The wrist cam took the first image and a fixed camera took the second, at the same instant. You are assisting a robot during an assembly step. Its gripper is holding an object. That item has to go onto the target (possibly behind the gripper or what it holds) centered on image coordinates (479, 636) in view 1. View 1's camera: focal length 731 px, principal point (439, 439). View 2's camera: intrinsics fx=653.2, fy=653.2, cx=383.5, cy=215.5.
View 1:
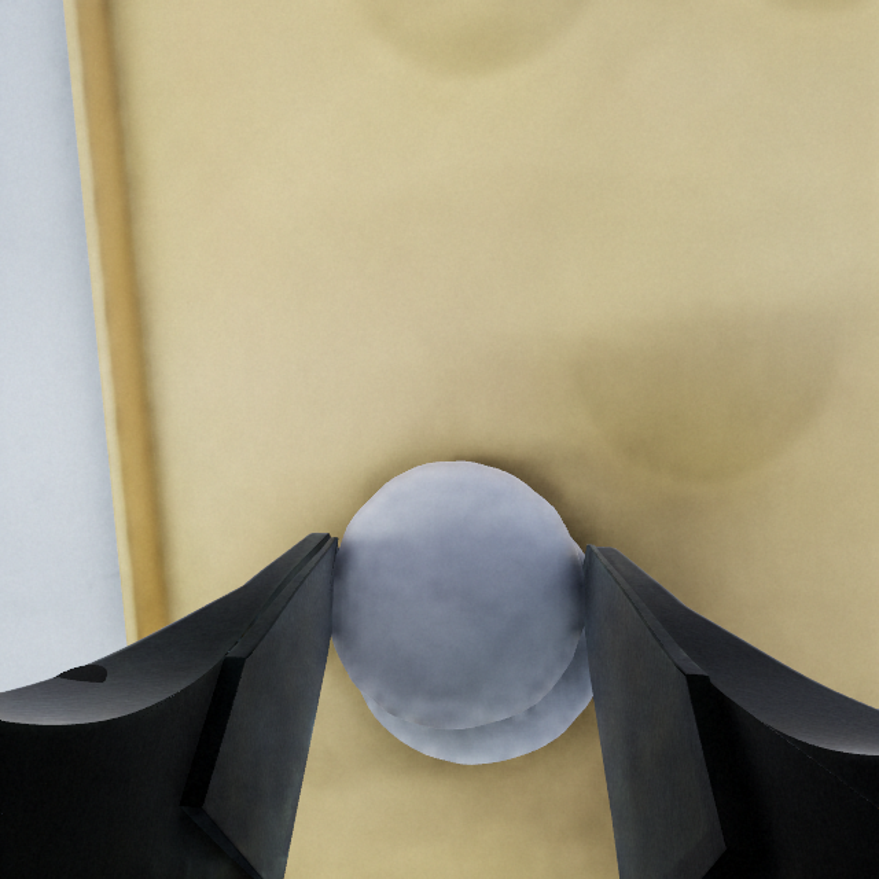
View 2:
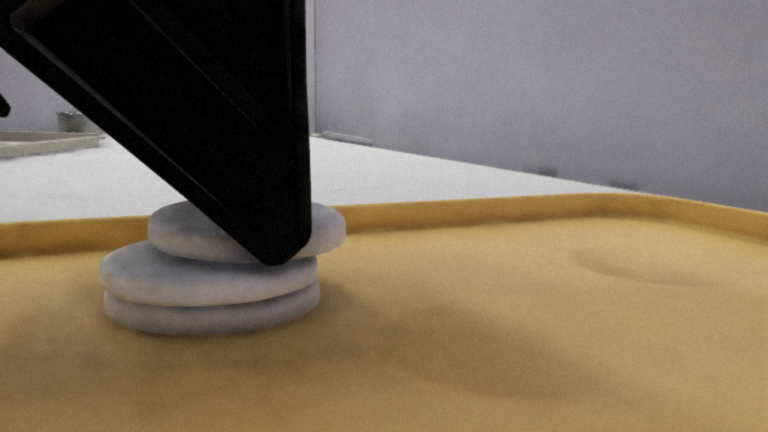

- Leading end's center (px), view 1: (455, 591)
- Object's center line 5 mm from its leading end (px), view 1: (456, 596)
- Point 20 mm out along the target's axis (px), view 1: (484, 671)
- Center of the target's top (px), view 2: (215, 248)
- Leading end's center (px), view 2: (249, 237)
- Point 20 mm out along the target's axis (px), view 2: (213, 175)
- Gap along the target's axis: 1 mm
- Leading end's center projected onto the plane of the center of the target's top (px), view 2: (250, 242)
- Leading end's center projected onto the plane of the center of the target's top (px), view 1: (455, 589)
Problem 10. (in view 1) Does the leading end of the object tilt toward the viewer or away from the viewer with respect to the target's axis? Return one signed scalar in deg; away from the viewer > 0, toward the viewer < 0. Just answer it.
1.3
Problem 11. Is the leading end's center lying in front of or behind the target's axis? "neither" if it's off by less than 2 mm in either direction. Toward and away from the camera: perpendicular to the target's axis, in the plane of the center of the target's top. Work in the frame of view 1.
In front
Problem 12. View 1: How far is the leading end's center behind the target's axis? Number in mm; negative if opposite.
-10
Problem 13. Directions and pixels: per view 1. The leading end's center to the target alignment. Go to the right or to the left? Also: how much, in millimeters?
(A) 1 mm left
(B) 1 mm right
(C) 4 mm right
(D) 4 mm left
C
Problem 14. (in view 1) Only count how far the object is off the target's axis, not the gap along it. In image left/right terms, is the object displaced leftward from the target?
Yes
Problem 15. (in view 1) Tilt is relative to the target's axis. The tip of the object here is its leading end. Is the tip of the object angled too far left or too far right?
Too far left
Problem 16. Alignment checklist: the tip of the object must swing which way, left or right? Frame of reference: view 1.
right
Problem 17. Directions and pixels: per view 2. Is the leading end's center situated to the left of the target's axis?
No
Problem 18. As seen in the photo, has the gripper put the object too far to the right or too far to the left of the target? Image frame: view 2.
It has put it too far to the right.
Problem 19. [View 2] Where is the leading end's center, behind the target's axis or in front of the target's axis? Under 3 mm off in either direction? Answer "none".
Behind
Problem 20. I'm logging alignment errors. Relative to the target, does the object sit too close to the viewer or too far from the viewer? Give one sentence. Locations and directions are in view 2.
It sits too far from the viewer.
